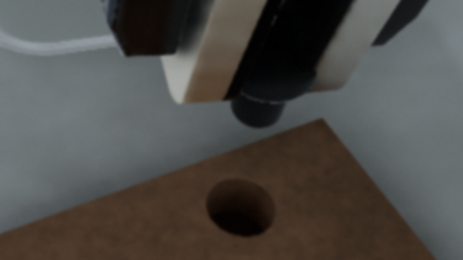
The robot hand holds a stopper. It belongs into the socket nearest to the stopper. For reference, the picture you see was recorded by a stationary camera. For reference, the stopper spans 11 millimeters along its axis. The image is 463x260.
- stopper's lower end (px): (255, 110)
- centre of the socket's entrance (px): (241, 206)
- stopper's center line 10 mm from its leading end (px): (271, 48)
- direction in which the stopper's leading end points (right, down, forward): [-0.13, 0.38, 0.92]
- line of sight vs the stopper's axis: 38.2°
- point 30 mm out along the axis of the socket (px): (294, 2)
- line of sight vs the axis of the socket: 37.9°
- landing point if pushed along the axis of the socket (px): (239, 176)
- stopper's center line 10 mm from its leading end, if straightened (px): (272, 39)
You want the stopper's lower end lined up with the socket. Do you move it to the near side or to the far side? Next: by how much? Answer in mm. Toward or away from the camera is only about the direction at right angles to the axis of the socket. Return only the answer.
near side, 4.7 mm
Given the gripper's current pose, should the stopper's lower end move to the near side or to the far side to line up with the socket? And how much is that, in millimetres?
near side, 4.7 mm
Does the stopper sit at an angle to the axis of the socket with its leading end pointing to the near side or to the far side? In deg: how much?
far side, 7.5°
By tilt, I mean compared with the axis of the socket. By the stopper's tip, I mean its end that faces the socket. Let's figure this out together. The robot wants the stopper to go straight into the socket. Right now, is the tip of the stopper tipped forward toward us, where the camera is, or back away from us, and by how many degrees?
Back away from us, 7.5 degrees.
